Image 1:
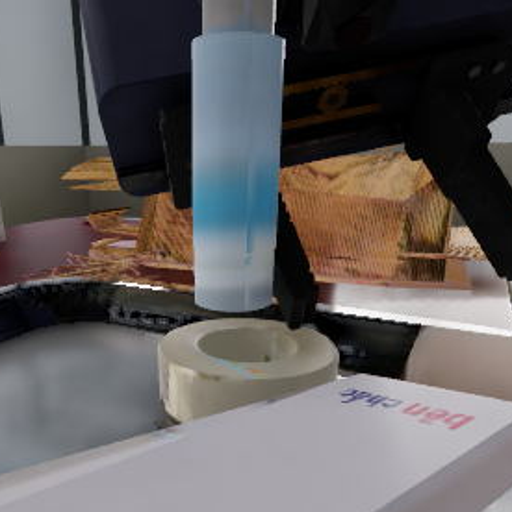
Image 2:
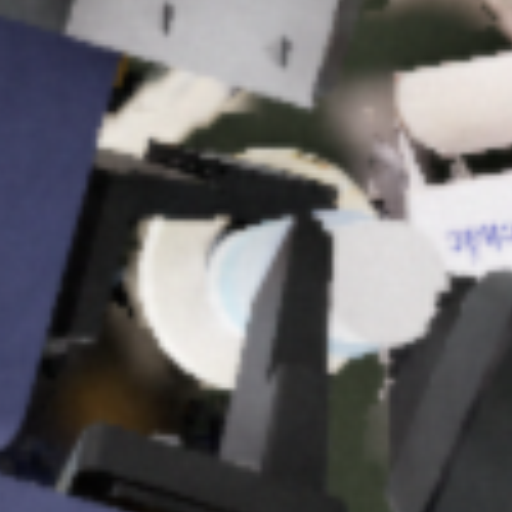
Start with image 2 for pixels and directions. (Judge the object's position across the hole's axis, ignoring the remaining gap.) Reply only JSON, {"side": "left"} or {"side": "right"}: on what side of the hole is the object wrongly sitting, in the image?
{"side": "left"}

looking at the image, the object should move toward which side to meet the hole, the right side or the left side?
the right side

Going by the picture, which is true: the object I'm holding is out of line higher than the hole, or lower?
lower

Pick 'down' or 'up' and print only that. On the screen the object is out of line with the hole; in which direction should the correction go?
up
